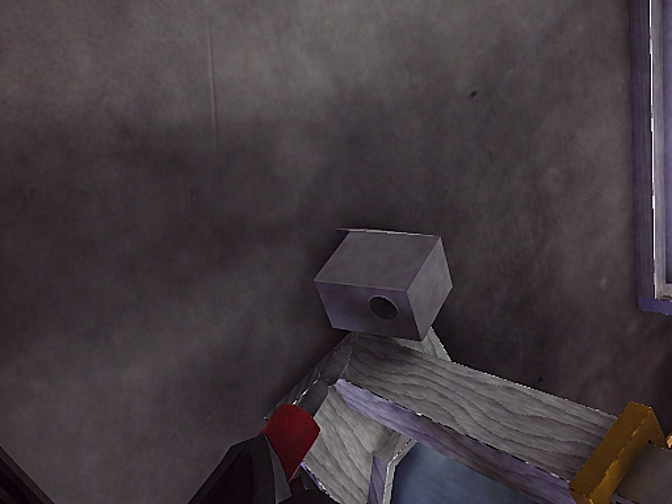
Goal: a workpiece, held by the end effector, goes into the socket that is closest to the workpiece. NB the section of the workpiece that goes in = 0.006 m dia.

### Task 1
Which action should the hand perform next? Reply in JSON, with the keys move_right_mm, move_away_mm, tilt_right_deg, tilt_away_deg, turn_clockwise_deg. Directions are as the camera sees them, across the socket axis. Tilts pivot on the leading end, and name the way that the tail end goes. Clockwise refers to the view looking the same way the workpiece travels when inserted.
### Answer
{"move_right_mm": 2.8, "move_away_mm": -7.8, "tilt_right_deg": 1, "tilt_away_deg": 2, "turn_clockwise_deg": 0}
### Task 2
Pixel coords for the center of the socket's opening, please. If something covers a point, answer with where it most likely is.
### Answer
[383, 308]
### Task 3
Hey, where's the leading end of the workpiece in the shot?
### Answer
[348, 346]
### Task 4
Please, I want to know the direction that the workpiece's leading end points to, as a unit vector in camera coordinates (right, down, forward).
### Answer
[0.47, -0.58, 0.67]
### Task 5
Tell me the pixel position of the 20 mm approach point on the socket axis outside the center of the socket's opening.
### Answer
[356, 351]
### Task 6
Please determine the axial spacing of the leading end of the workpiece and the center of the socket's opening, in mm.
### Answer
15.0
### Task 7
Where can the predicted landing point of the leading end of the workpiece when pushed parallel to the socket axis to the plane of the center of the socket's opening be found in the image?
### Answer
[368, 315]
